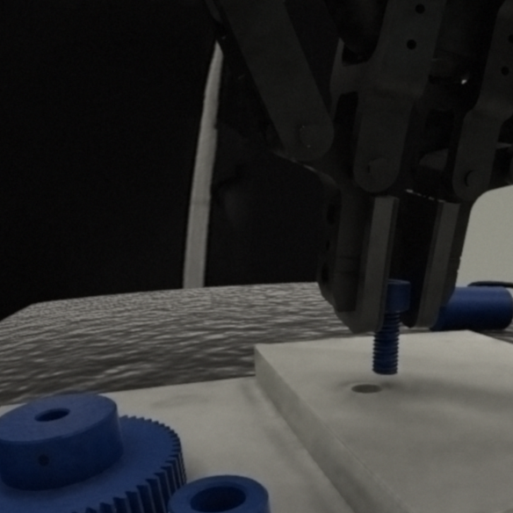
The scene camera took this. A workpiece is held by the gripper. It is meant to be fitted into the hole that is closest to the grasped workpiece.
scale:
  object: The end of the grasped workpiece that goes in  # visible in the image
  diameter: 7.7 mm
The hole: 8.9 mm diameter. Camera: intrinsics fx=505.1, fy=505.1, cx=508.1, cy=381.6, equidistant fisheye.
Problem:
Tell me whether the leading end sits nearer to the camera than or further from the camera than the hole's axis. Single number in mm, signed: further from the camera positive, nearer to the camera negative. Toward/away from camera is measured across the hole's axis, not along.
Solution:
5.3
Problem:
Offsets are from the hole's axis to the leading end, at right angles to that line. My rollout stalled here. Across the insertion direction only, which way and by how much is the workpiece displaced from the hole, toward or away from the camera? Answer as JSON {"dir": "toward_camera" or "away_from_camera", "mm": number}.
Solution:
{"dir": "away_from_camera", "mm": 5.3}
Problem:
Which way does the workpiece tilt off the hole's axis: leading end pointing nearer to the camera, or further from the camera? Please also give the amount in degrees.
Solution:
further, 1°
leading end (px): [384, 371]
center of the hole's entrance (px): [367, 388]
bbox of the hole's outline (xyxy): [351, 383, 382, 392]
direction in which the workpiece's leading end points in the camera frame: [-0.10, 0.96, 0.27]
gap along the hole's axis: 3.4 mm
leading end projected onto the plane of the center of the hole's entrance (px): [384, 383]
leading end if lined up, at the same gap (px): [367, 376]
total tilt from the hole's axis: 2°
